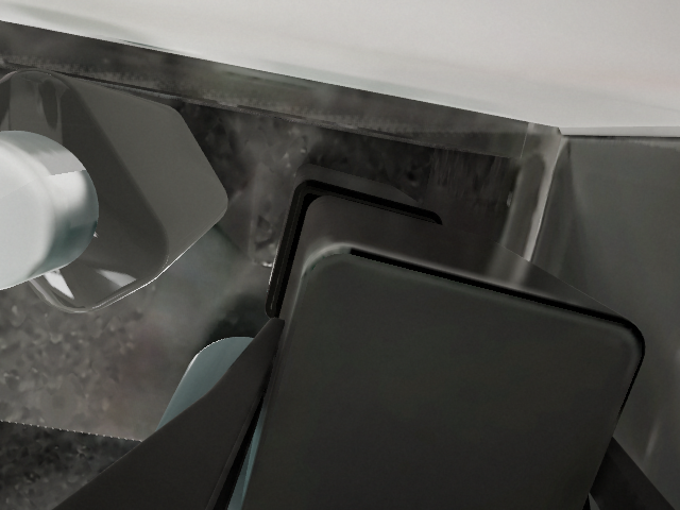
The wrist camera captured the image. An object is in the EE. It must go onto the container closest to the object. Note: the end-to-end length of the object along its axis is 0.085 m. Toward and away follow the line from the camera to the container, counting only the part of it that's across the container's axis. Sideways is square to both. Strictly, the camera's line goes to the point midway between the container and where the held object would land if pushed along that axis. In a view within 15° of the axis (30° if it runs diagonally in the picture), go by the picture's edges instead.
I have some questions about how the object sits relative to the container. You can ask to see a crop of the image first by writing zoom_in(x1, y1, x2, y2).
zoom_in(230, 110, 620, 500)
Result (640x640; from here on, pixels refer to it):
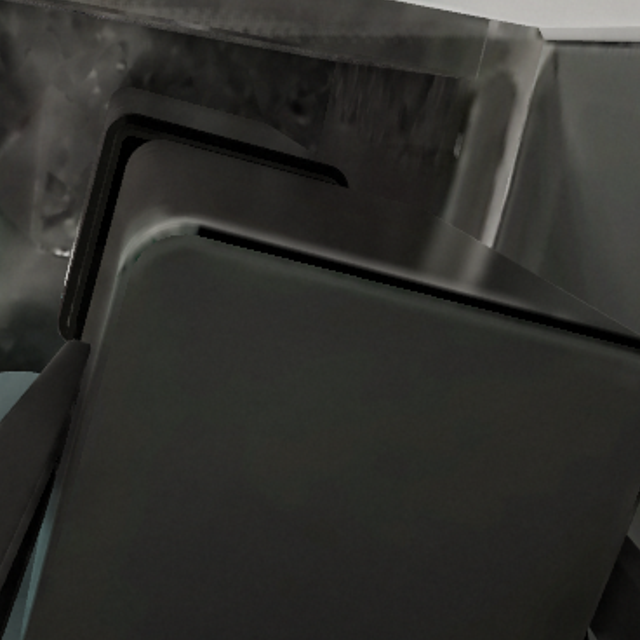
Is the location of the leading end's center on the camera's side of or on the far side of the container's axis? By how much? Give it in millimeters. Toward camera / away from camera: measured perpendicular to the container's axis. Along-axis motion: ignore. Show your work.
Leading end at (250, 324), container at (205, 266)
Gap along the axis ≈ 46.0 mm
Pushed straight on, it lands at (226, 268)
Its miss has a component of 9.2 px away from the camera
Scale that way ≈ 3.69 px/mm
Offset = 9.2 / 3.69 = 2.5 mm
Answer: 2.5 mm to the far side
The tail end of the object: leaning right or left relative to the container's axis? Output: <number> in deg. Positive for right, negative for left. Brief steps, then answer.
Leading end at (250, 324)
50 mm back along its center line: (291, 422)
If it were straight, that would be at (295, 425)
The difference has a component of 2.8 px left
At about 6.36 px/mm, that's 2.8 / 6.36 = 0.4 mm
Its tail end leans asin(0.4 / 50) = 0° that way
Answer: 0
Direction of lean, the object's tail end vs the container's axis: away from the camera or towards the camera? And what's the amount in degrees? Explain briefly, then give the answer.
If it were straight, the object would be seen about 20° from end-on
It's seen about 19° from end-on
Its tail end leans 20 - 19 = 1° towards the camera, so its leading end points away from the camera
Answer: 1° towards
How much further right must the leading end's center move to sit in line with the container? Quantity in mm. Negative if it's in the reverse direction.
-5.0
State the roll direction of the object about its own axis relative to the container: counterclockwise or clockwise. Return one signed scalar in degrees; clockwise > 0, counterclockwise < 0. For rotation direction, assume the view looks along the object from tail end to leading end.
-1
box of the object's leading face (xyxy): [57, 130, 450, 498]
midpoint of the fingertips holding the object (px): (312, 431)
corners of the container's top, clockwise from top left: (123, 123), (349, 186), (280, 398), (63, 345)
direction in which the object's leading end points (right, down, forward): [-0.05, -0.21, 0.98]
